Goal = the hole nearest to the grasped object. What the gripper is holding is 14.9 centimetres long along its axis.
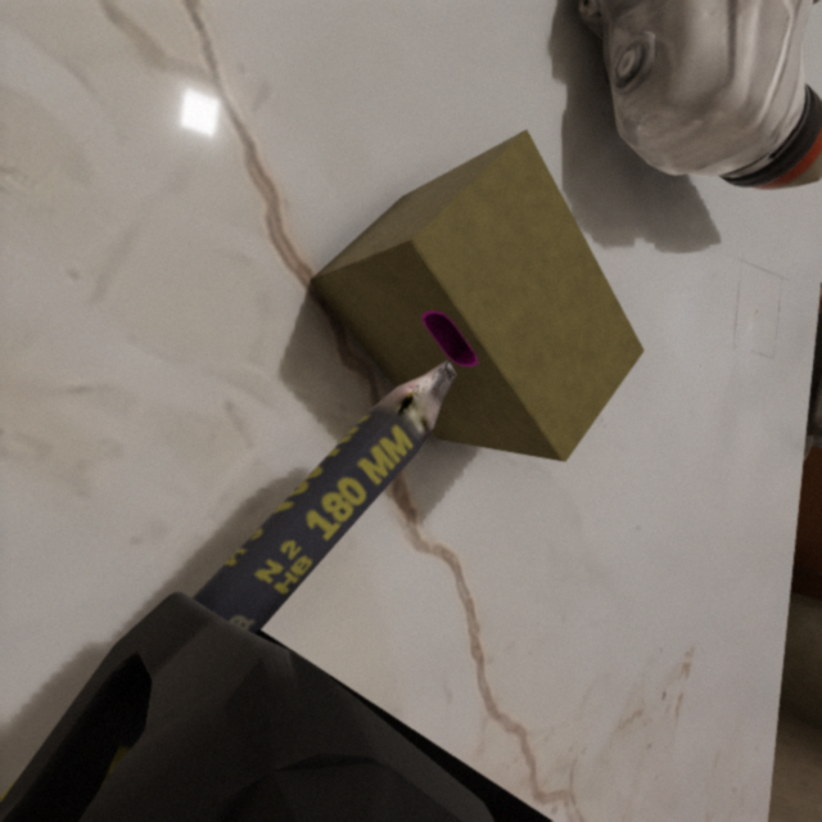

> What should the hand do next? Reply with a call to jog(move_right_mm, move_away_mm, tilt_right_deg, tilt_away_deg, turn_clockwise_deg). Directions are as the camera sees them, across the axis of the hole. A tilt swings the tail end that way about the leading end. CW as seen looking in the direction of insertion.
jog(-4.6, 12.1, 1, -1, 0)
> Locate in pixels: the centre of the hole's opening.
(449, 339)
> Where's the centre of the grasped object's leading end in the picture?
(451, 367)
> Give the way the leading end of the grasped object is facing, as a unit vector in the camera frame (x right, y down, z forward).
[0.64, -0.70, 0.32]
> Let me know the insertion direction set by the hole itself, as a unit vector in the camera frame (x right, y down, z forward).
[0.62, -0.71, 0.34]
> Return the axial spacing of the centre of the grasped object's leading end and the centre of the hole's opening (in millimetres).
11.4 mm
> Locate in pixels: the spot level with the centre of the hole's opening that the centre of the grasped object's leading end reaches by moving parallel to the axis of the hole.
(481, 333)
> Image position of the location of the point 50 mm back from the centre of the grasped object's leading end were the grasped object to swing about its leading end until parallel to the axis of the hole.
(290, 550)
